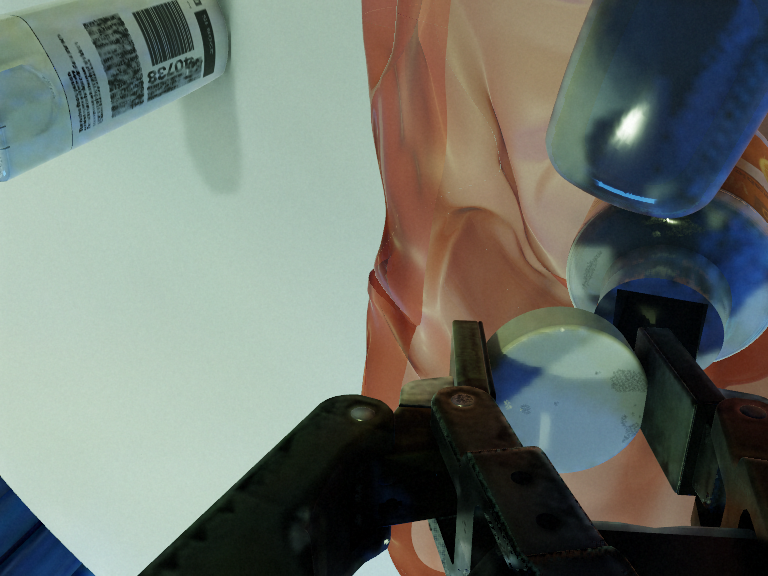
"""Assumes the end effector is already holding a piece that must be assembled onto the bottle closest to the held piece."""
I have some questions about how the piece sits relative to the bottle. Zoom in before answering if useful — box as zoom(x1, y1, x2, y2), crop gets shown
zoom(290, 146, 720, 576)
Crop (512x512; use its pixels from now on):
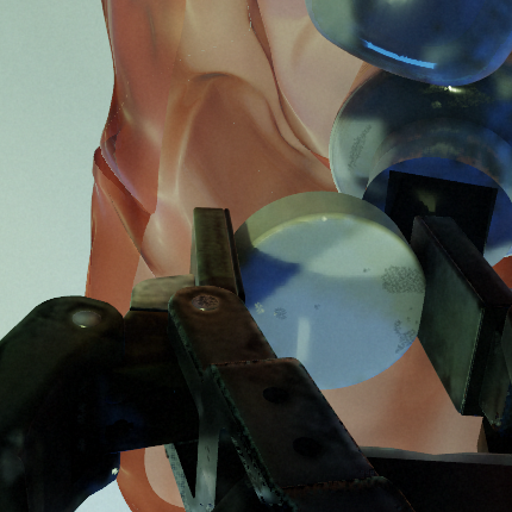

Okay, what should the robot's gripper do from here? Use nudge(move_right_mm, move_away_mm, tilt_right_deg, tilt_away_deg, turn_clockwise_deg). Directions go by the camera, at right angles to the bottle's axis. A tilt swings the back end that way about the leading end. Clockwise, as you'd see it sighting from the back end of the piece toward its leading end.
nudge(19.3, -8.3, -21, 16, 0)

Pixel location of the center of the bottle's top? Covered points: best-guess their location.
(435, 220)

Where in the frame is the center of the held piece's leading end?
(314, 278)

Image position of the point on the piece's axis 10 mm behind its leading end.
(323, 303)

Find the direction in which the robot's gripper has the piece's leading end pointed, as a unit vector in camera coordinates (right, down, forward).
[0.06, -0.36, 0.93]

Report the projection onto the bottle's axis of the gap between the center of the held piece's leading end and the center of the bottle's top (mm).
20.8 mm

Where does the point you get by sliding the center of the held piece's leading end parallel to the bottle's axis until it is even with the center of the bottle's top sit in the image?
(337, 221)

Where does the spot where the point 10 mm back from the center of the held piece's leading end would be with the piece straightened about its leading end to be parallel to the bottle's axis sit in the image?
(302, 310)
